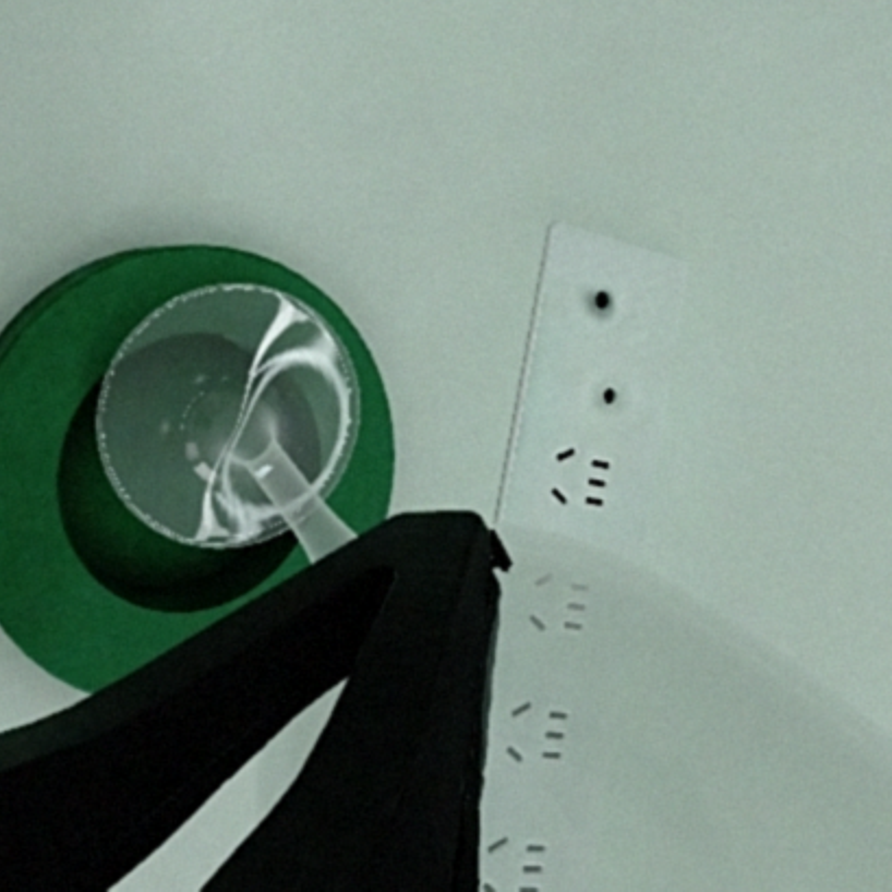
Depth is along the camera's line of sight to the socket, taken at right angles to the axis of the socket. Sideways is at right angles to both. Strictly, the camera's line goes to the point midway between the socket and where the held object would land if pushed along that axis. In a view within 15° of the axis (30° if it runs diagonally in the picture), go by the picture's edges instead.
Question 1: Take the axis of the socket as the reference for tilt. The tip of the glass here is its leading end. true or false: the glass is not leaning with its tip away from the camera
false
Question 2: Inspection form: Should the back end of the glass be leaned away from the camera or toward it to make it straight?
The back end should be leaned 3° away from the camera.
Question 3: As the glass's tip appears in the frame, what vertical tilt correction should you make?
Tip tilted down
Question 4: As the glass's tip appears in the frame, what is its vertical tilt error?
Tip tilted up
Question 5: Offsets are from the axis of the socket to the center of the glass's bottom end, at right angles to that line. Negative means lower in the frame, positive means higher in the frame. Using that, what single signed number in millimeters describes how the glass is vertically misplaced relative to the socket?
+16.7 mm
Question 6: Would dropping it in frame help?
Yes
